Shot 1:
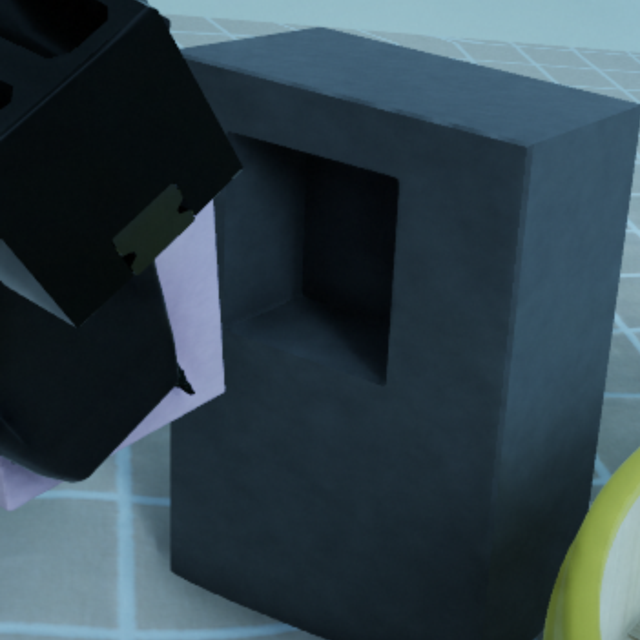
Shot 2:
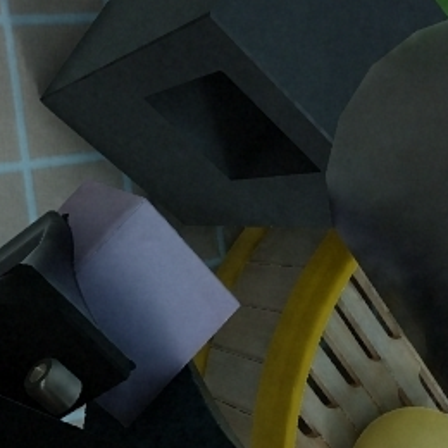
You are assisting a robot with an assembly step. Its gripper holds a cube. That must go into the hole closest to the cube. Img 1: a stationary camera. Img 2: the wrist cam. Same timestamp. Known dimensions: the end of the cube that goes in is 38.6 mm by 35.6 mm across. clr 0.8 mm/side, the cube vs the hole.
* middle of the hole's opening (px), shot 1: (306, 259)
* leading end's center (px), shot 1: (141, 249)
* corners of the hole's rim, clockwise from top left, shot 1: (226, 130), (399, 178), (385, 386), (223, 332)
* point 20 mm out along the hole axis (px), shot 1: (231, 289)
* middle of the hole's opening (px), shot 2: (226, 132)
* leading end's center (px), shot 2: (161, 236)
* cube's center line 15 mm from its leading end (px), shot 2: (119, 281)
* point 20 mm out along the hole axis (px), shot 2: (186, 194)
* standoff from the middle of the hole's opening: 36.0 mm
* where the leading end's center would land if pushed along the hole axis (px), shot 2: (238, 117)
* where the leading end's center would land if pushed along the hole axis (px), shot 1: (289, 200)
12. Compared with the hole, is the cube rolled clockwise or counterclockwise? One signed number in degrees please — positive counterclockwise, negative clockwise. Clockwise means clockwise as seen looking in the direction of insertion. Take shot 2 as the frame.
-4
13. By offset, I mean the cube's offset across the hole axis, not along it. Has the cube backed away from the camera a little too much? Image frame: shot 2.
No
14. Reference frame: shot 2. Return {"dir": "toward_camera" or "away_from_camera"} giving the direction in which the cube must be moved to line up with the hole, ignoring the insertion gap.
{"dir": "away_from_camera"}
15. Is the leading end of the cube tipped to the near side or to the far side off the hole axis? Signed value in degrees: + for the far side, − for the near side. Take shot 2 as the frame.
-4
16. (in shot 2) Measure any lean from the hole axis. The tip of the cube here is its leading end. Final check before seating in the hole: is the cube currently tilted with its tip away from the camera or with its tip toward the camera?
It is tilted with its tip 4° toward the camera.
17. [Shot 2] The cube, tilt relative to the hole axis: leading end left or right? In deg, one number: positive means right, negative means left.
9
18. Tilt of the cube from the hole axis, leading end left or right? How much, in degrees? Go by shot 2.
right, 9°
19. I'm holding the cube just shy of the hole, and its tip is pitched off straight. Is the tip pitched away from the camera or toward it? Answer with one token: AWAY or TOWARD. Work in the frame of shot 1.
TOWARD
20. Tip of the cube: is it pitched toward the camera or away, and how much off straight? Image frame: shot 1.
Toward, 10°
